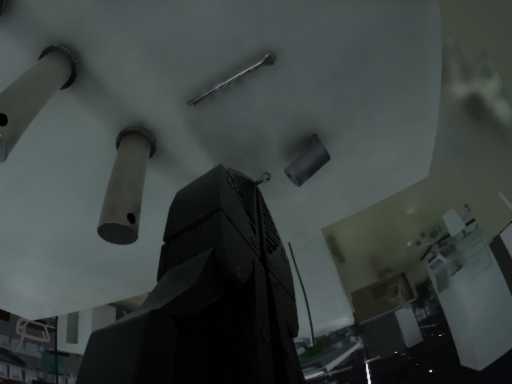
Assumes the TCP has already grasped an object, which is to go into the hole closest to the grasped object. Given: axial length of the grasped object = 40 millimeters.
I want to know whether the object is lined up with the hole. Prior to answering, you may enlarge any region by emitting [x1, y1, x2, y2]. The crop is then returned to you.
[230, 110, 330, 210]
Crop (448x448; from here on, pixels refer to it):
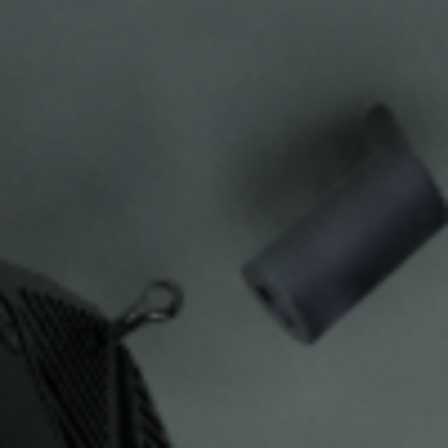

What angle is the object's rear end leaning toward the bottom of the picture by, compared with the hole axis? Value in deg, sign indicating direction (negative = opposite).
-6

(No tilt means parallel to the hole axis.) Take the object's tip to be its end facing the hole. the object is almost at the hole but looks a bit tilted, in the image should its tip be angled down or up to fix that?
its tip should be angled up.
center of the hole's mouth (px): [275, 306]
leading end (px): [179, 285]
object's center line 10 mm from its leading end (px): [122, 325]
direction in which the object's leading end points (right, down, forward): [0.82, -0.57, 0.04]
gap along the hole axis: 9 mm
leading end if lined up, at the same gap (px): [230, 344]
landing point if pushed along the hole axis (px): [224, 247]
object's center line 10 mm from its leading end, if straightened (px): [126, 330]
